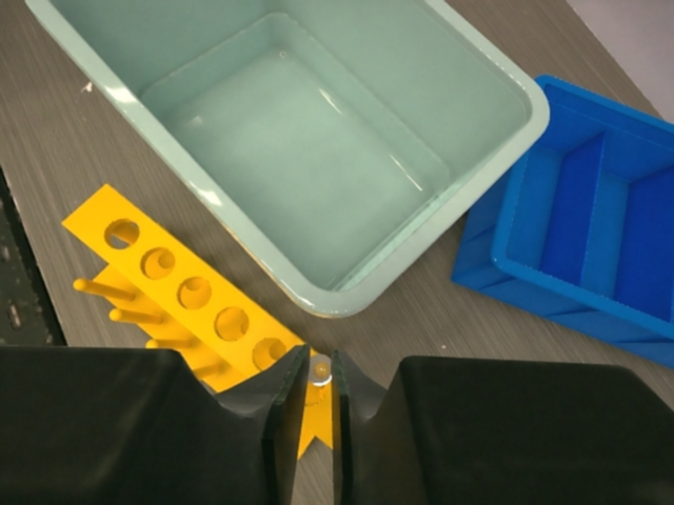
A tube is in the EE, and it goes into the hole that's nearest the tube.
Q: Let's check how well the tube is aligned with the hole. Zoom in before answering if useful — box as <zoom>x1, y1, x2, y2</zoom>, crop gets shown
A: <zoom>250, 330, 380, 460</zoom>
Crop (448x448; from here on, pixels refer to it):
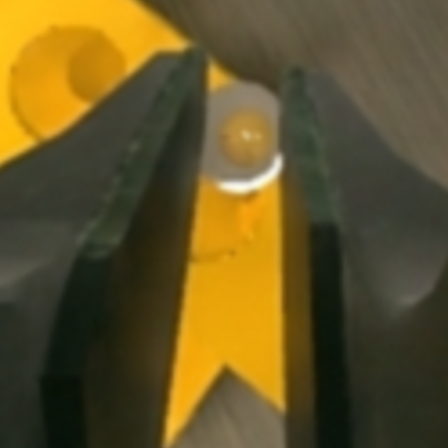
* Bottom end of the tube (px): (247, 137)
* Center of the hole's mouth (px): (204, 196)
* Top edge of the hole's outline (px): (205, 133)

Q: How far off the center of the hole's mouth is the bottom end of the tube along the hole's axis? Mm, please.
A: Hard to tell when looking along the axis: roughly 0 to 23 mm. A look from the side would settle it.
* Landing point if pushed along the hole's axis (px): (244, 133)

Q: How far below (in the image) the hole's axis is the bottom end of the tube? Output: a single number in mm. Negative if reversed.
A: -10.8

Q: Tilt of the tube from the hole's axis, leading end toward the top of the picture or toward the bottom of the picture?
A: Down

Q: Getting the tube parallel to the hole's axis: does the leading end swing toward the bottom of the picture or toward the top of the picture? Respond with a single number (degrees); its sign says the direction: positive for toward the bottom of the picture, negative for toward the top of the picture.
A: -5

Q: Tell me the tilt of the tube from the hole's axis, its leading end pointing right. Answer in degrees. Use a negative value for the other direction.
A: 4

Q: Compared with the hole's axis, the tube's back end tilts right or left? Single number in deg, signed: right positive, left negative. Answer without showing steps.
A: -4
